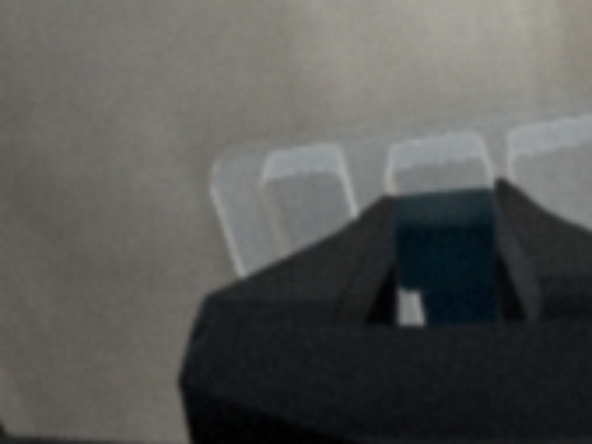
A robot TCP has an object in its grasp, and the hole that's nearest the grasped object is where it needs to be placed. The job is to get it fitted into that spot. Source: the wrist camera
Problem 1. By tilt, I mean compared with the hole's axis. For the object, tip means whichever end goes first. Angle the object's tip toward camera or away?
away
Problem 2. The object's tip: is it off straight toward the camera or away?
Toward, by 9°.
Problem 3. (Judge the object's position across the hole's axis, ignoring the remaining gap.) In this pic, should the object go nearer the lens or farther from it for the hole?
Farther
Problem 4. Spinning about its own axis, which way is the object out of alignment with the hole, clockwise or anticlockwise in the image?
It's out clockwise.
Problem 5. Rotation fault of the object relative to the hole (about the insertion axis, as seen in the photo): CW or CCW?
CW
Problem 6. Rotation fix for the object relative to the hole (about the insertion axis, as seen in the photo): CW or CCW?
CCW
